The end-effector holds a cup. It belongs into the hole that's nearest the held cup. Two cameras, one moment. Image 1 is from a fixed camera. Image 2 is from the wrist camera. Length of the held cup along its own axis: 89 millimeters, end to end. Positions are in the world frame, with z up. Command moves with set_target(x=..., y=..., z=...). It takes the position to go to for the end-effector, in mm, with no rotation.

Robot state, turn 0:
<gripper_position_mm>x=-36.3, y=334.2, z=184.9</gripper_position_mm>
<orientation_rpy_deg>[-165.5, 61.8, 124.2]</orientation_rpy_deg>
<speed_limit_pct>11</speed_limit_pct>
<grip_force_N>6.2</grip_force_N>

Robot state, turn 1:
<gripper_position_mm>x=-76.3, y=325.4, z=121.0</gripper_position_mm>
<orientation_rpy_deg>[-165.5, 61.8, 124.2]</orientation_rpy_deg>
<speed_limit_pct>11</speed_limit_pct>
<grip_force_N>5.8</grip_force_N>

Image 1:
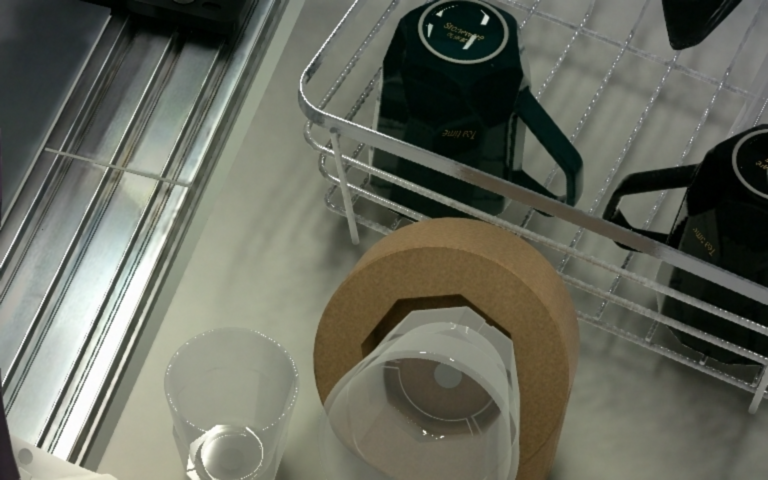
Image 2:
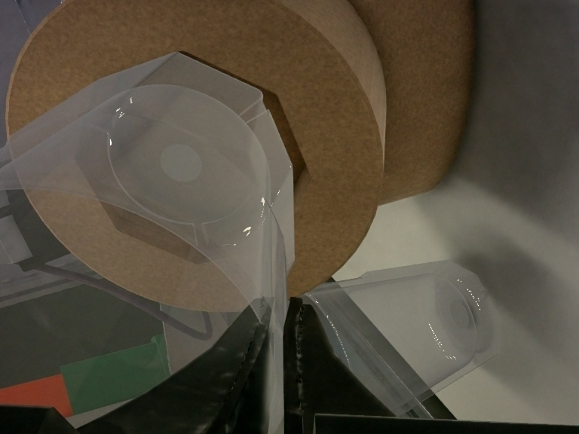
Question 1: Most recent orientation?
[-165.5, 61.8, 124.2]
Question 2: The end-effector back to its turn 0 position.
set_target(x=-36.3, y=334.2, z=184.9)
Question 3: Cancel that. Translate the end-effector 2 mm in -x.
set_target(x=-78.3, y=325.4, z=121.0)
